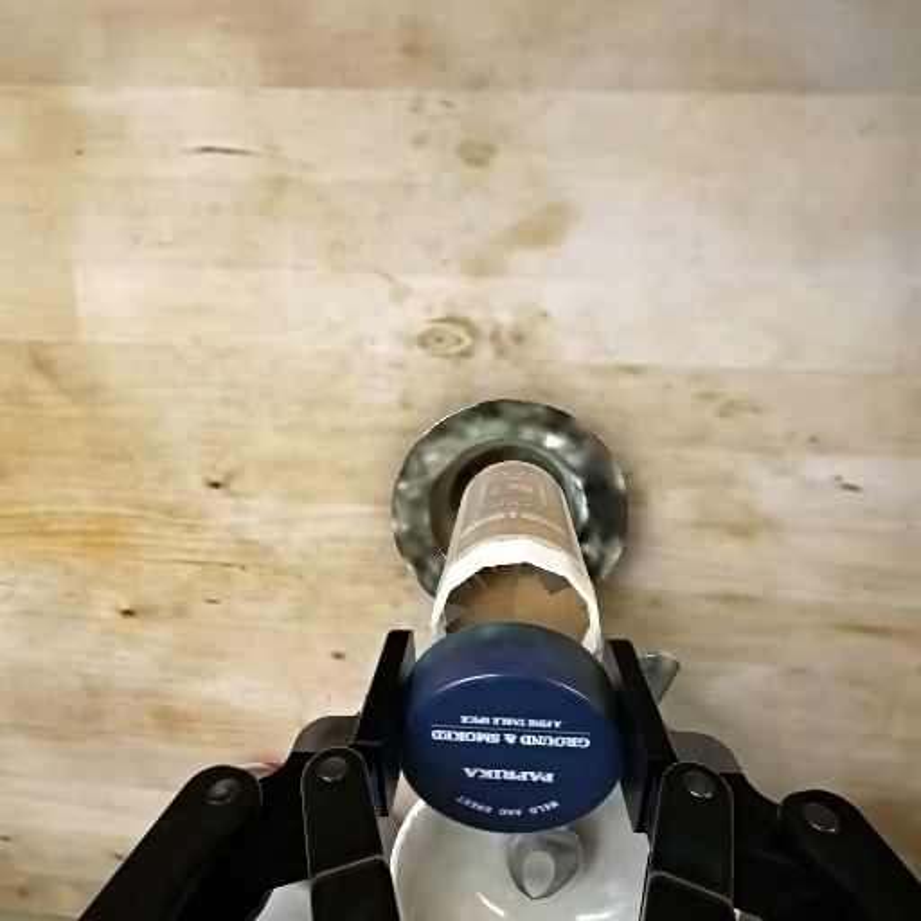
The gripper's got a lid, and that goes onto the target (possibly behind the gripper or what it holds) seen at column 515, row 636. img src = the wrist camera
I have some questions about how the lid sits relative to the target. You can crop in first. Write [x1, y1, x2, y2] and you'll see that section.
[300, 410, 760, 870]
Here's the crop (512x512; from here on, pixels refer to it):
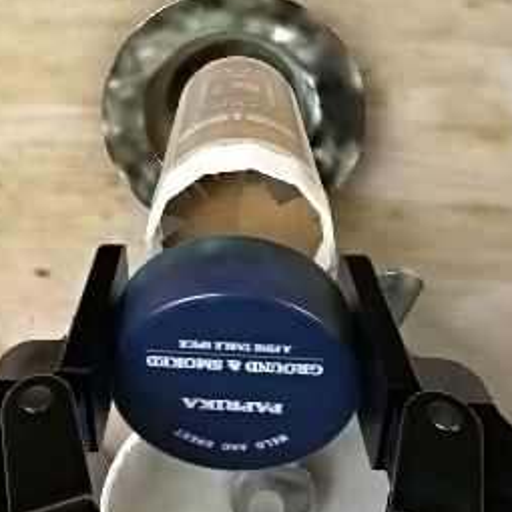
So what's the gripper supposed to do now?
Tilt the lid's tail end 10° toward the viewer, pivoting on its leading end. Move the lid 2 mm to the right and 11 mm toward the viewer. Then slide it straight on.
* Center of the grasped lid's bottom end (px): (232, 327)
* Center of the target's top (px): (240, 251)
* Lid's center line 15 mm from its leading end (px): (232, 386)
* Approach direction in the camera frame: [0.07, -0.24, 0.97]
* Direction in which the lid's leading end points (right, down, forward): [0.07, -0.40, 0.91]
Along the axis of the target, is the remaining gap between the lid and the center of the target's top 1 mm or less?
No
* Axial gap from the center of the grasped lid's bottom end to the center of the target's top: 14 mm
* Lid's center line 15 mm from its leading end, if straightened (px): (232, 376)
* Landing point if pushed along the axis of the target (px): (231, 290)
